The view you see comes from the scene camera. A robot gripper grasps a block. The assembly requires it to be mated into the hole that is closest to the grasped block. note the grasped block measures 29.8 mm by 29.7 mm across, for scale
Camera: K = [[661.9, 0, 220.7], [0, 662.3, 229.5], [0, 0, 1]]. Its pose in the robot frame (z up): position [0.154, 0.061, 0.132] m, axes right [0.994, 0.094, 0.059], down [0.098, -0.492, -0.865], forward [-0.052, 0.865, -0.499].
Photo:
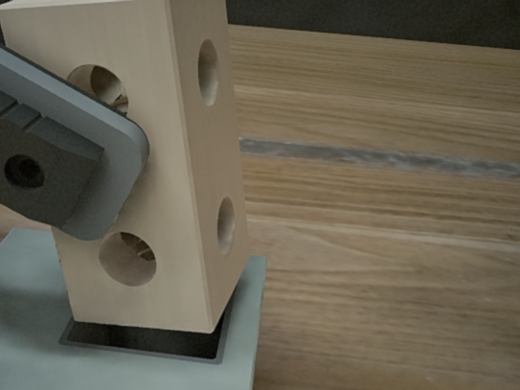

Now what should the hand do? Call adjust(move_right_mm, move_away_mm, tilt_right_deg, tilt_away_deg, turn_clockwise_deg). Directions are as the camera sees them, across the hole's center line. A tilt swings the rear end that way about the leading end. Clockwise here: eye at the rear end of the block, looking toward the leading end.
adjust(-2.4, 0.9, 9, -4, -9)
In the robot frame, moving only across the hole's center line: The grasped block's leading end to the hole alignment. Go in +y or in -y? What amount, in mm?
+y, 0.5 mm
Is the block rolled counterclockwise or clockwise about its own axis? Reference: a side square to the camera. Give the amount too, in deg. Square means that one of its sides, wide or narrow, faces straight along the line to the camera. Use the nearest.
clockwise, 25.5°
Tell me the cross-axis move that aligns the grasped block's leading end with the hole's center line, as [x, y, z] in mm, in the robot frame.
[-2.5, 0.5, 0.0]
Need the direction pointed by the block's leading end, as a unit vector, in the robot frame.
[0.17, -0.03, -0.99]
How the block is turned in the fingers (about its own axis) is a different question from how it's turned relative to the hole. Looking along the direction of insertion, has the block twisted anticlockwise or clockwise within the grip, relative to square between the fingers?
clockwise
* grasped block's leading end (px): (167, 288)
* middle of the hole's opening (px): (155, 305)
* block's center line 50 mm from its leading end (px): (127, 52)
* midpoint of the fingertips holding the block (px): (122, 136)
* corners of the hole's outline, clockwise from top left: (106, 260), (232, 275), (215, 360), (65, 340)
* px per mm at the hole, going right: 4.6
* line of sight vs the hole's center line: 53.4°
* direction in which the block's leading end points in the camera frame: [0.10, 0.89, 0.45]
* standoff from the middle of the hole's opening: 5.3 mm
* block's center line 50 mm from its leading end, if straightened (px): (172, 54)
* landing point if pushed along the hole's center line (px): (166, 307)
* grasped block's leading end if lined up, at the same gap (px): (156, 285)
